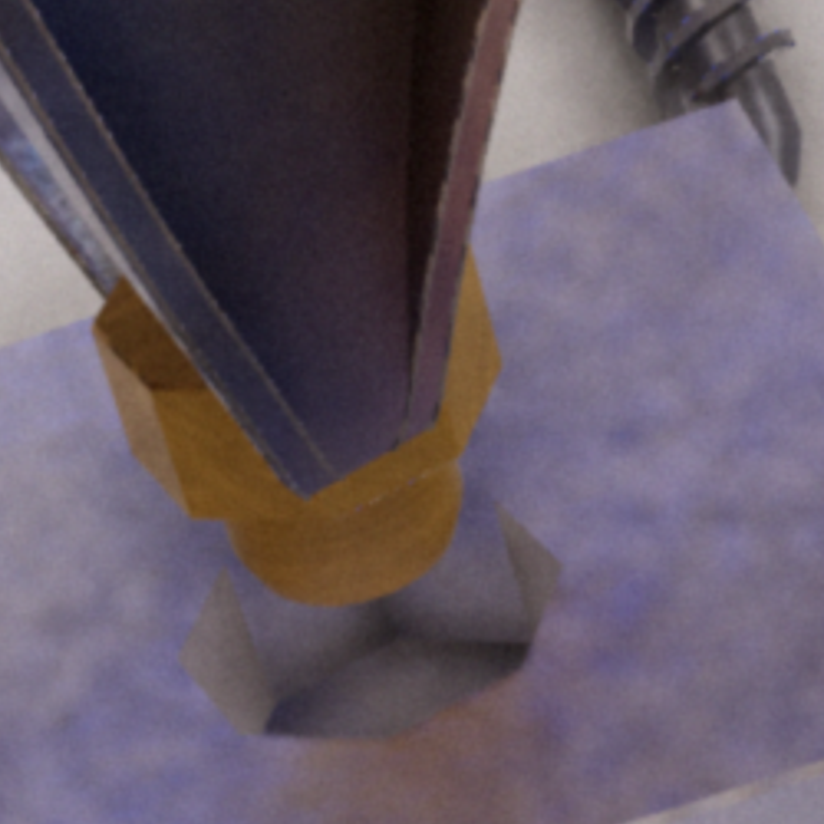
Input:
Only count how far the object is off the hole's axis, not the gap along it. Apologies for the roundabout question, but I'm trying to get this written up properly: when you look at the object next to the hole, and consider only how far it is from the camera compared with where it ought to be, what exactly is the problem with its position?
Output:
It's too far from the camera
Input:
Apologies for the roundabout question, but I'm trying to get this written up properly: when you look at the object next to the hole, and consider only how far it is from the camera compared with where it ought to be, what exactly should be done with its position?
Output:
Move it closer to the camera
